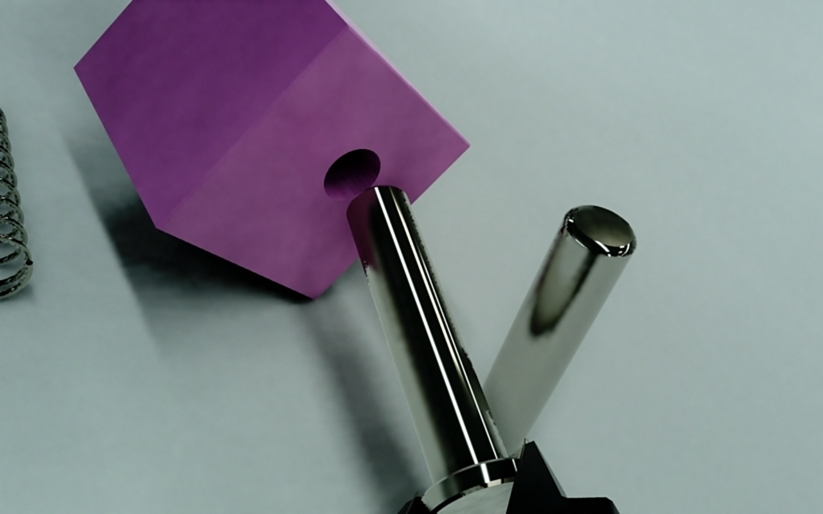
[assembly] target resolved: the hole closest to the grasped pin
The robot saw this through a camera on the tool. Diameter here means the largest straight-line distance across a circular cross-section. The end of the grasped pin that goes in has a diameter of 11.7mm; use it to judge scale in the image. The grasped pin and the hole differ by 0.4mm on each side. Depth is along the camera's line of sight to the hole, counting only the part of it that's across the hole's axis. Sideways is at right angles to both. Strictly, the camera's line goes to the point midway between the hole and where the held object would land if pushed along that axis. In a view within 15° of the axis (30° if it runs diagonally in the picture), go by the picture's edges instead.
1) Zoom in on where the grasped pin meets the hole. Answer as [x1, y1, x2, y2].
[280, 50, 600, 370]
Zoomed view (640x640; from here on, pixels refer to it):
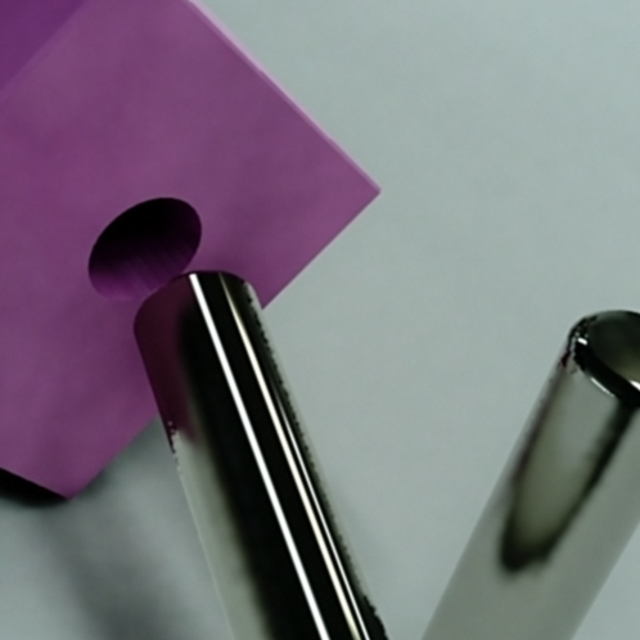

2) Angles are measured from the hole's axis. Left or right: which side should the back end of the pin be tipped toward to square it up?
Right

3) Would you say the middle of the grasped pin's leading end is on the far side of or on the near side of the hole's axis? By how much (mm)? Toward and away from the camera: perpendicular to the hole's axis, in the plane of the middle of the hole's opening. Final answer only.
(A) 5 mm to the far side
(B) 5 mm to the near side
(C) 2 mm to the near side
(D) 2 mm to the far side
C

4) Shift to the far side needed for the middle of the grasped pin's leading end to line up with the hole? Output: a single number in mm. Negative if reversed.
+2
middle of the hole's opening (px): [145, 250]
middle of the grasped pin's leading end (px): [192, 307]
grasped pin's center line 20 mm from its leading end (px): [254, 481]
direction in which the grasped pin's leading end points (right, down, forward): [-0.29, -0.78, 0.56]
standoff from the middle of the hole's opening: 11 mm
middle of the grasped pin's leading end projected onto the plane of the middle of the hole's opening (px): [136, 236]
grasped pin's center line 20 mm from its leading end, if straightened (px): [306, 452]
